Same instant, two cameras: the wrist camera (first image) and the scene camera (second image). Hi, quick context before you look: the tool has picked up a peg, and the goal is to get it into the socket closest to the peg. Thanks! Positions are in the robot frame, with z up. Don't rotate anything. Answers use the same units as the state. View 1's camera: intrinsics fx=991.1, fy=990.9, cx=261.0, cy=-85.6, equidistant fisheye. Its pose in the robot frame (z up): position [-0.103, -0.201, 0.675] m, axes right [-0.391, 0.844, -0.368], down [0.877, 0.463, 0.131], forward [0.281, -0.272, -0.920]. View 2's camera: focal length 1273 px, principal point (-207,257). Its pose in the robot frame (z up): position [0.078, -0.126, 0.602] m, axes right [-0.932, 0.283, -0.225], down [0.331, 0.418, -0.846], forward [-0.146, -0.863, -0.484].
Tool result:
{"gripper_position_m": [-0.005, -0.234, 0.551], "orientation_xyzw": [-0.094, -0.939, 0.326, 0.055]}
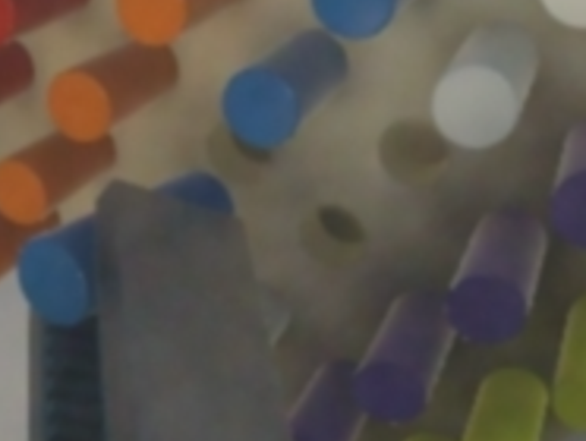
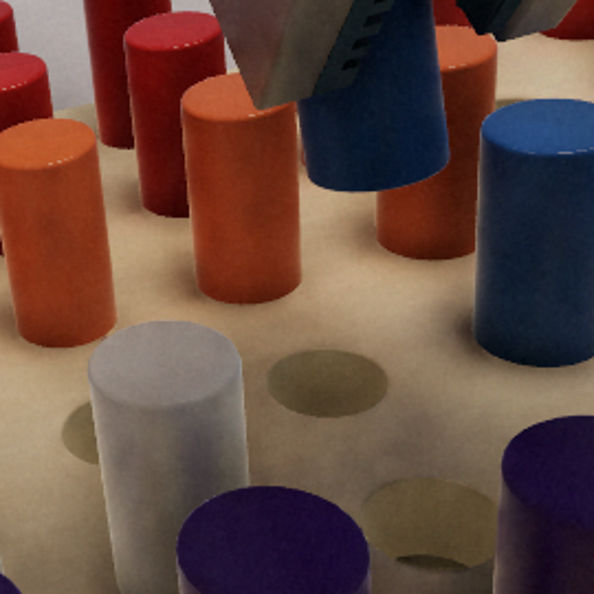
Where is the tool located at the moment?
[-0.005, -0.234, 0.551]
